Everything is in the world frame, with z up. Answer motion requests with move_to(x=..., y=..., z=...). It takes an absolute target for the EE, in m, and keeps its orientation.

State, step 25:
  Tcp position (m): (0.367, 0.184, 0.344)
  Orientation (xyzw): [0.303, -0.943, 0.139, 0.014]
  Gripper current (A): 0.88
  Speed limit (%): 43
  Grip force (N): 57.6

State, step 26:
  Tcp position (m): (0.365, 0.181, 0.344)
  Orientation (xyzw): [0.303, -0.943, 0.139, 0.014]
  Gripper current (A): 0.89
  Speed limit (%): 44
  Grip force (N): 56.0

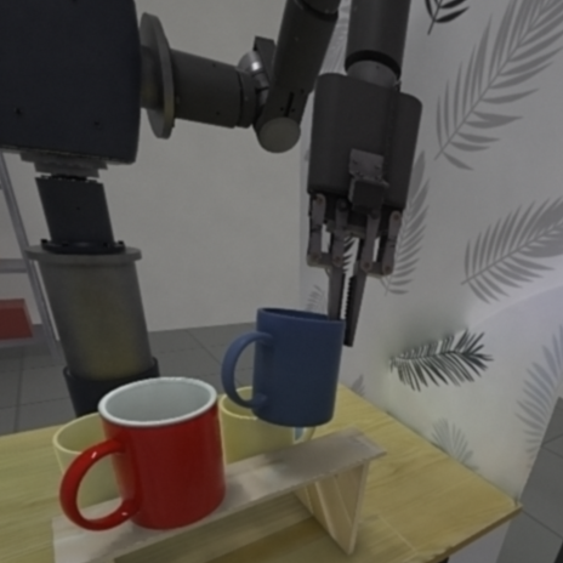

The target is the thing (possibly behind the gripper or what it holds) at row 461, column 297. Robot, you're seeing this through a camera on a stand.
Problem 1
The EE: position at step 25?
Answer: (0.367, 0.184, 0.344)

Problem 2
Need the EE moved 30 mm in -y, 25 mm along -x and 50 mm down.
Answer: move_to(x=0.340, y=0.151, z=0.294)
